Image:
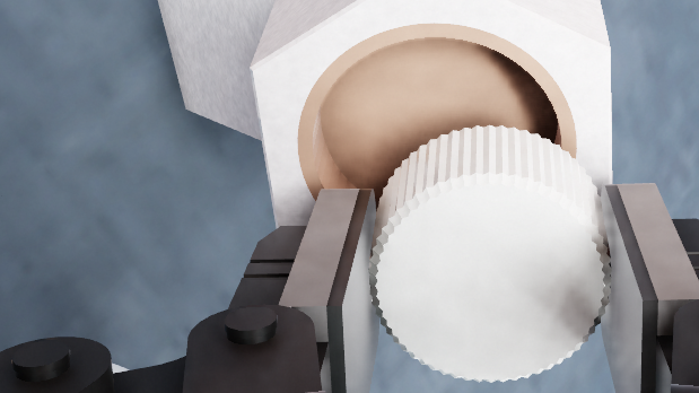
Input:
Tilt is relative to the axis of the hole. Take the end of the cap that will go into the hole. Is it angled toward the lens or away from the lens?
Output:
Away from the lens

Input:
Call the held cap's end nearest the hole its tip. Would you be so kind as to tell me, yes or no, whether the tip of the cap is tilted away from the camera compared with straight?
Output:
Yes

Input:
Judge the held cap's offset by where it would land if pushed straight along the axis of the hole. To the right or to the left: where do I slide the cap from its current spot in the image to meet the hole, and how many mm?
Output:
To the left, 7.4 mm

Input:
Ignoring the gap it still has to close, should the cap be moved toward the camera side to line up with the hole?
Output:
Yes

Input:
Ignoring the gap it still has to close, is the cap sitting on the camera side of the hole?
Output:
No

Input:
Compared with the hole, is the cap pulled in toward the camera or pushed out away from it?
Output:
Pushed out
